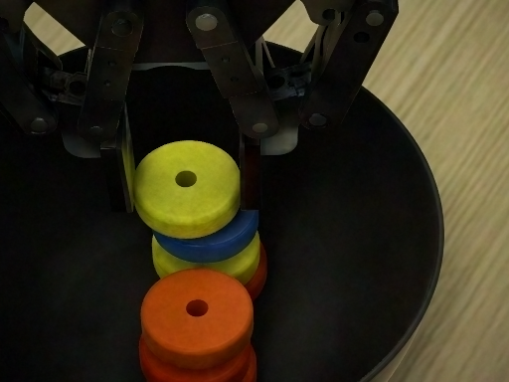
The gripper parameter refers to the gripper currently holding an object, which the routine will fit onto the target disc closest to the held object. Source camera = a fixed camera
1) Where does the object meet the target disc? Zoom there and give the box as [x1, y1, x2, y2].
[40, 100, 300, 360]
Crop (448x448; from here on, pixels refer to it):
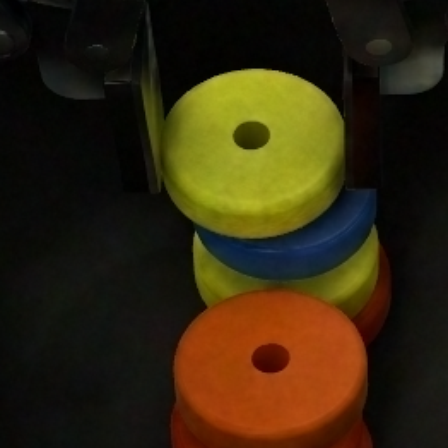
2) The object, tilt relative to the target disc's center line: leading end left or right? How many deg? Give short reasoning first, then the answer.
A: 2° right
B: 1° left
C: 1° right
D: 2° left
Leading end at (255, 168)
10 mm back along its center line: (252, 137)
If it were straight, that would be at (254, 136)
The difference has a component of 1.6 px left
At about 5.09 px/mm, that's 1.6 / 5.09 = 0.3 mm
Its back end leans asin(0.3 / 10) = 2° that way, so its leading end points right
Answer: A
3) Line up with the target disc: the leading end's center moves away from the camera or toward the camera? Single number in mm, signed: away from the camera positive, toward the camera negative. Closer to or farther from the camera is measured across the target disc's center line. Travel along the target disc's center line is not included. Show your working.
Leading end at (255, 168), target disc at (283, 178)
Gap along the axis ≈ 5.0 mm
Pushed straight on, it lands at (256, 184)
Its miss has a component of 5.0 px toward the camera
Scale that way ≈ 3.88 px/mm
Offset = 5.0 / 3.88 = 1.3 mm
Answer: 1.3
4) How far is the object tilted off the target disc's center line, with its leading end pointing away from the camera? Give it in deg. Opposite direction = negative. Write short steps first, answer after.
If it were straight, the object would be seen about 39° from end-on
It's seen about 39° from end-on
Its back end leans 39 - 39 = 0°
Answer: 0
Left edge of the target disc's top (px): (190, 182)
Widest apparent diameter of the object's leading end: 184 px
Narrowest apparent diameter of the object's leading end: 143 px
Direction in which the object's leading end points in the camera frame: [0.03, 0.63, 0.78]
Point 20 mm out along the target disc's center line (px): (281, 114)
